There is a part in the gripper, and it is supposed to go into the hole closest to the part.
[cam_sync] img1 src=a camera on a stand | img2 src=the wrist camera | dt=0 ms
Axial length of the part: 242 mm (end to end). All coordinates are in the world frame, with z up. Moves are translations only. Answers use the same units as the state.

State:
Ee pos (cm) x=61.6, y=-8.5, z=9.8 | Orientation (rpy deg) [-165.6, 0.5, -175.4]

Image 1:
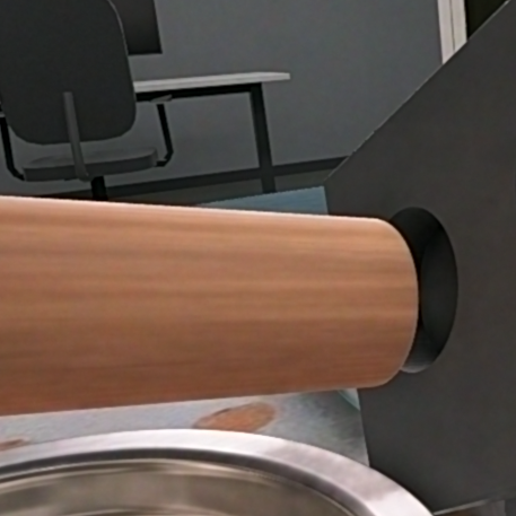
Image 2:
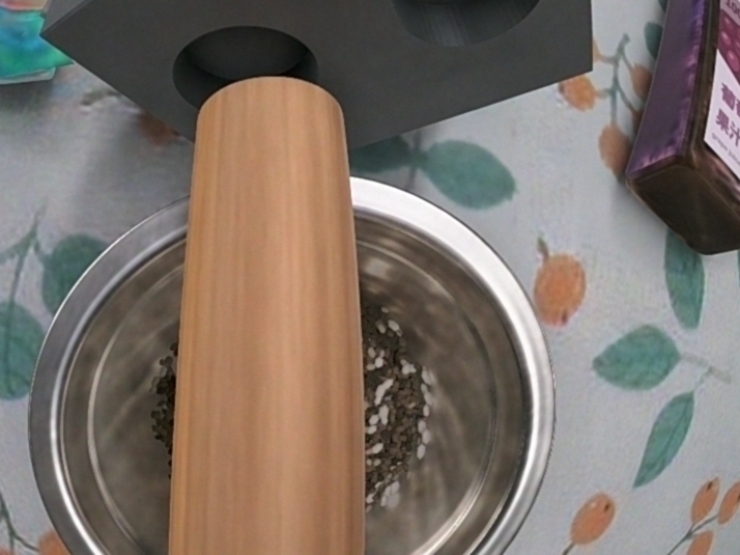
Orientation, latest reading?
[-165.6, 0.5, -175.4]
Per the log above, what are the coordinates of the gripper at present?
x=61.6, y=-8.5, z=9.8
